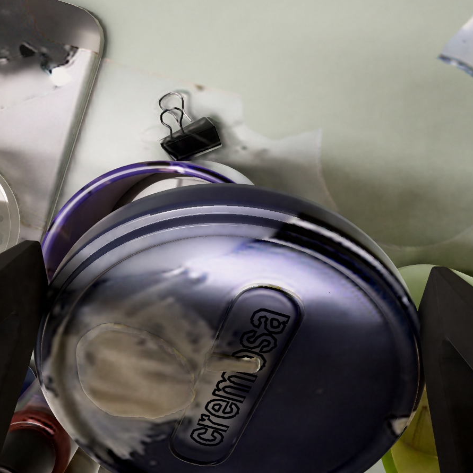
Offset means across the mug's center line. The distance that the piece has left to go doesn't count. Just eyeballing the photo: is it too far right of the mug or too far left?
It's too far right.

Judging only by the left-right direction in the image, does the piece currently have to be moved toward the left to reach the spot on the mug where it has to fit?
Yes

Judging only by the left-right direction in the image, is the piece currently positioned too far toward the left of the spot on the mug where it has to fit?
No

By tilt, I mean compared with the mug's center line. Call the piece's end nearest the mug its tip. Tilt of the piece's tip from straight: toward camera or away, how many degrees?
Toward, 20.9°

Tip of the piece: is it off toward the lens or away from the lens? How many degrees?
Toward the lens, 20.9°
